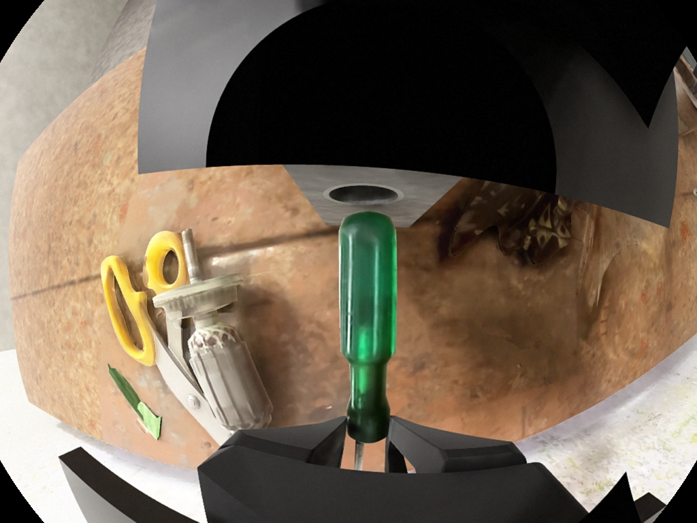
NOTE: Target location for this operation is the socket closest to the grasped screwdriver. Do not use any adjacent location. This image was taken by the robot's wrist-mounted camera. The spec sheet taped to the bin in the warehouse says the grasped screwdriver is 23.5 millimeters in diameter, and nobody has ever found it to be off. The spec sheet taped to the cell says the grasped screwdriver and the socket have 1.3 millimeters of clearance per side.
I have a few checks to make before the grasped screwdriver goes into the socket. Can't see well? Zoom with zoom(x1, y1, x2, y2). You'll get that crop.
zoom(240, 140, 530, 430)
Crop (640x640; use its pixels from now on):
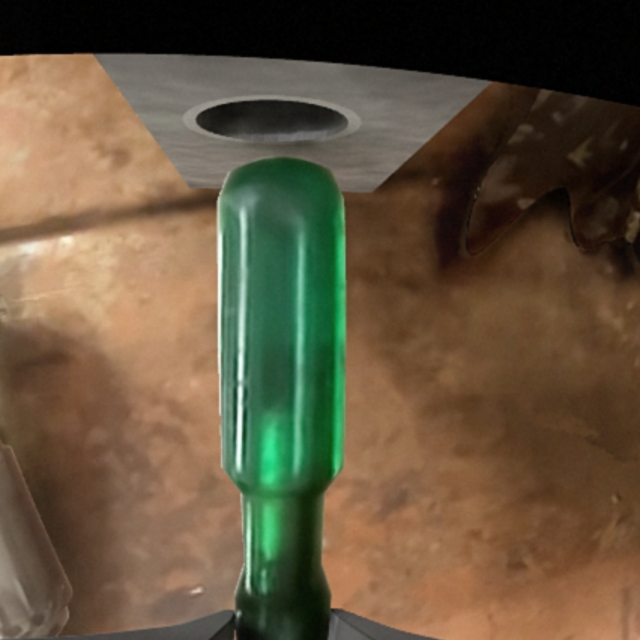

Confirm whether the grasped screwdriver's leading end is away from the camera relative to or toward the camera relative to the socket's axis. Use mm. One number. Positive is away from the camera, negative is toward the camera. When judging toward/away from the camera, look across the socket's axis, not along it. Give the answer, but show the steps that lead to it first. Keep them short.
Leading end at (280, 159), socket at (272, 123)
Gap along the axis ≈ 4.0 mm
Pushed straight in, it lands at (280, 139)
Its miss has a component of 15.8 px away from the camera
Scale that way ≈ 1.41 px/mm
Offset = 15.8 / 1.41 = 11.2 mm
Answer: 11.2

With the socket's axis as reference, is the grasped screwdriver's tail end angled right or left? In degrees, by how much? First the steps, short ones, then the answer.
Leading end at (280, 159)
50 mm back along its center line: (281, 427)
If it were straight, that would be at (273, 426)
The difference has a component of 8.0 px right
At about 5.36 px/mm, that's 8.0 / 5.36 = 1.5 mm
Its tail end leans asin(1.5 / 50) = 2° that way, so its leading end points left
Answer: 2 degrees right

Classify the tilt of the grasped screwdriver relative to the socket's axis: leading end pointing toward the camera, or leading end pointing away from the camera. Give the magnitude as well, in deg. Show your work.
If it were straight, the grasped screwdriver would be seen about 78° from end-on
It's seen about 76° from end-on
Its tail end leans 78 - 76 = 2° toward the camera, so its leading end points away from the camera
Answer: 2 degrees away

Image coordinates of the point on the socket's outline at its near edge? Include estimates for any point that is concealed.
(271, 99)

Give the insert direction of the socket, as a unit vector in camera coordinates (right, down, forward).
[0.03, -1.00, 0.03]
